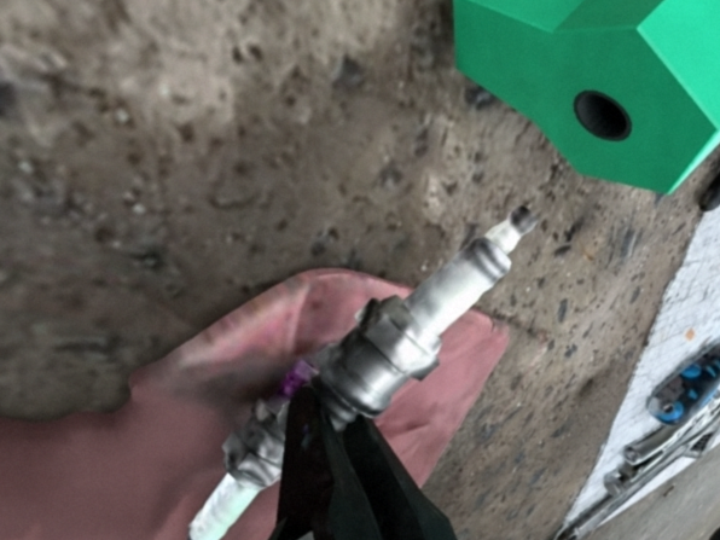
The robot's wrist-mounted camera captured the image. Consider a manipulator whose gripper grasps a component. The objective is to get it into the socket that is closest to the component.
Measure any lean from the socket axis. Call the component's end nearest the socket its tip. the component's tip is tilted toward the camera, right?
yes
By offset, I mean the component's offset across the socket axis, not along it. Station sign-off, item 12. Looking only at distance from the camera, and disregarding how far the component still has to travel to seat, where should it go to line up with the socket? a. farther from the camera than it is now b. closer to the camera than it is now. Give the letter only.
a
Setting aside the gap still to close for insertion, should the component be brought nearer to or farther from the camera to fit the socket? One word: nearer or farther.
farther
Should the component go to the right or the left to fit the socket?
It should go to the left.
